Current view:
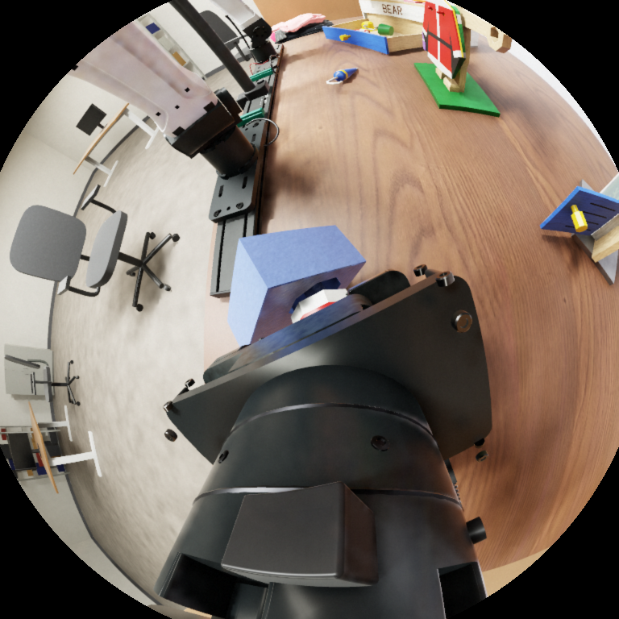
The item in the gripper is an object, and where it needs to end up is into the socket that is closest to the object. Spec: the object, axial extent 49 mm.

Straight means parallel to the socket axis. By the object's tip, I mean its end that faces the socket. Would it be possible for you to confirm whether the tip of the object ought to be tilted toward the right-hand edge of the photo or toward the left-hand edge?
It ought to be tilted toward the left-hand edge.
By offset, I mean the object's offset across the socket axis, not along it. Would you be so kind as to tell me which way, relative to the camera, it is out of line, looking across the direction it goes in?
Toward the camera
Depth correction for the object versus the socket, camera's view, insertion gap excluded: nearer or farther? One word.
farther
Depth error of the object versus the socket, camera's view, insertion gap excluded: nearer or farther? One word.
nearer
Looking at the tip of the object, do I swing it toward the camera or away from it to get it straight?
Toward
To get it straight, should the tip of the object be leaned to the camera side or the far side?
Lean it 10.3° to the camera side.
